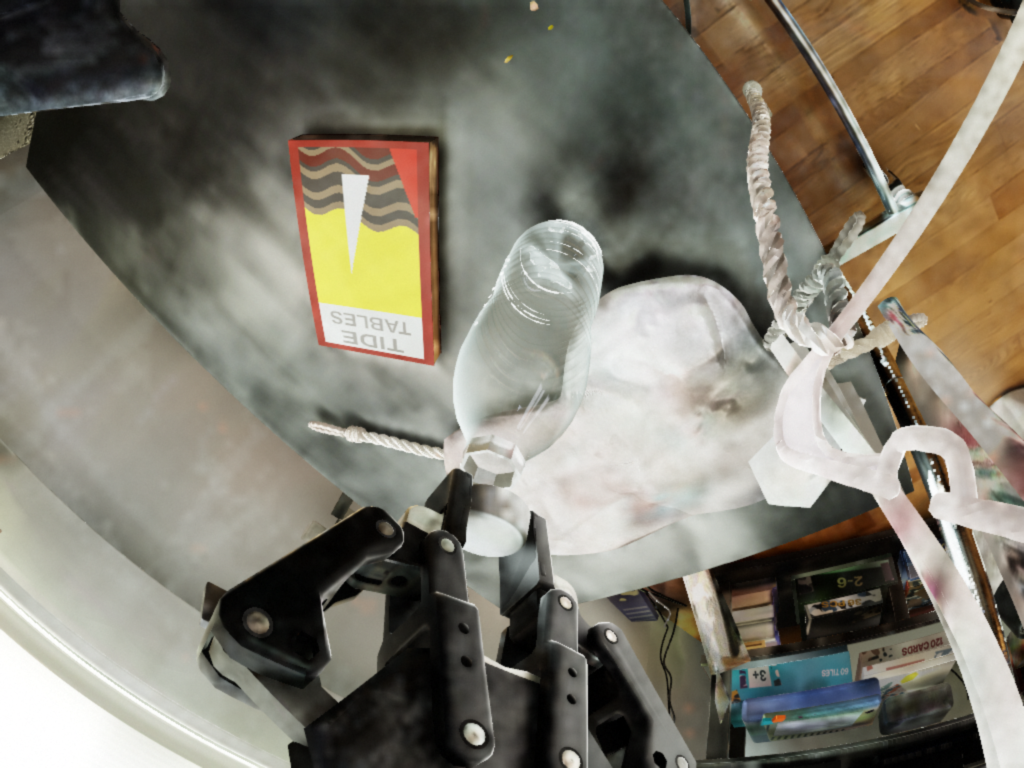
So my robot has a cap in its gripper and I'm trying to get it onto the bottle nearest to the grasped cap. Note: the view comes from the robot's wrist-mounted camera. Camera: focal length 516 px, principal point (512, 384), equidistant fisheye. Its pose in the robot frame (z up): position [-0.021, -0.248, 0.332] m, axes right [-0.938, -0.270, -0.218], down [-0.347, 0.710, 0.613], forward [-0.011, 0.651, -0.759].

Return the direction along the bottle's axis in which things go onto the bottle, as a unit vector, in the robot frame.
[0.00, 0.00, -1.00]
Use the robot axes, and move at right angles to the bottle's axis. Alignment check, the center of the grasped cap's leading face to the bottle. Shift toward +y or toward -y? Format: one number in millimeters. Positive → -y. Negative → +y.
-2.5
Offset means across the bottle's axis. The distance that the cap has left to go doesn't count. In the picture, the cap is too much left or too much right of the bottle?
Too much right
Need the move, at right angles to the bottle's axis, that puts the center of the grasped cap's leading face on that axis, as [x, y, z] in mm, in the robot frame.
[4.5, 2.5, 0.0]
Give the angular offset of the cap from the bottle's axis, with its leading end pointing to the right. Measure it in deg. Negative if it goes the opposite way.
-4
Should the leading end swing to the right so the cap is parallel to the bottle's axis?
Yes
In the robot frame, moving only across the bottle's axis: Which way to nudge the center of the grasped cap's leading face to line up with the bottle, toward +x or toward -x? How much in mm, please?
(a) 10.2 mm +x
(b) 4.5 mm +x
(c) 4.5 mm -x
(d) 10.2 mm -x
b
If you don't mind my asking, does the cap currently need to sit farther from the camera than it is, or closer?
farther
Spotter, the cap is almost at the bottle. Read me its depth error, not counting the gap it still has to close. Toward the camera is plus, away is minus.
+2.3 mm
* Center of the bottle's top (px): (489, 471)
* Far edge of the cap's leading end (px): (482, 530)
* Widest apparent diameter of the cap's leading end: 82 px
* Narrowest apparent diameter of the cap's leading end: 47 px
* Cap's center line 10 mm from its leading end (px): (484, 532)
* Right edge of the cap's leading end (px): (529, 520)
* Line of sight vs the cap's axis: 55 degrees
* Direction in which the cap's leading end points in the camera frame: [0.16, -0.63, 0.76]
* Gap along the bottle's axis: 18.9 mm
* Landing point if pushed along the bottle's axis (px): (502, 471)
